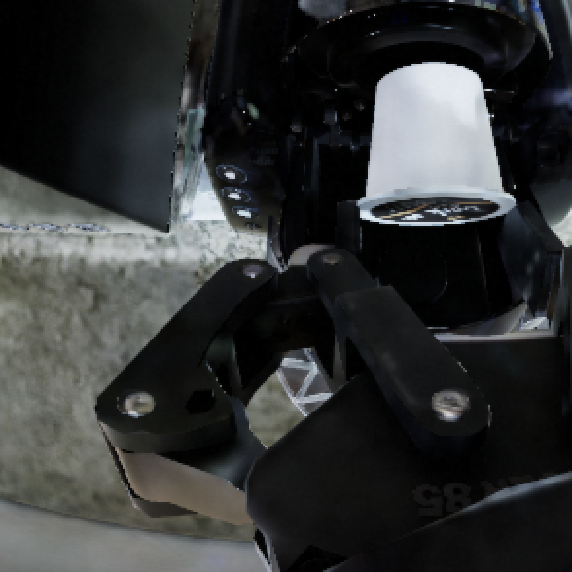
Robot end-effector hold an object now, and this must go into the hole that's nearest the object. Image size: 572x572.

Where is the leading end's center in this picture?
(429, 87)

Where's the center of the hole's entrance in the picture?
(418, 73)

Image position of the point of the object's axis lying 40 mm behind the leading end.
(435, 201)

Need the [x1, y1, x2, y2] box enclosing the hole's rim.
[352, 40, 484, 99]

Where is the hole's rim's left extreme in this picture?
(352, 77)

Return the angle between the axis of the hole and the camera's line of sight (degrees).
64°

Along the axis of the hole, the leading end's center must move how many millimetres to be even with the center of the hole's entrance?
7 mm

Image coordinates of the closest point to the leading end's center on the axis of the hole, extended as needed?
(419, 90)

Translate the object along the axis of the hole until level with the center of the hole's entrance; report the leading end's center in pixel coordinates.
(428, 70)

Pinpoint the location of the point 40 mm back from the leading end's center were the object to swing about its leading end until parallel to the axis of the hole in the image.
(435, 201)

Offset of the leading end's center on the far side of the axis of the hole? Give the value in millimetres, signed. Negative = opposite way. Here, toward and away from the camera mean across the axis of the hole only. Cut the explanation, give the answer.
-2

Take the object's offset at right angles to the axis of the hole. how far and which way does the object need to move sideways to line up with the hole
3 mm left

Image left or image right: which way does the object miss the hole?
Image right

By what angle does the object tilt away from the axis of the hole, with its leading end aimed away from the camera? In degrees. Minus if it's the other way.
0
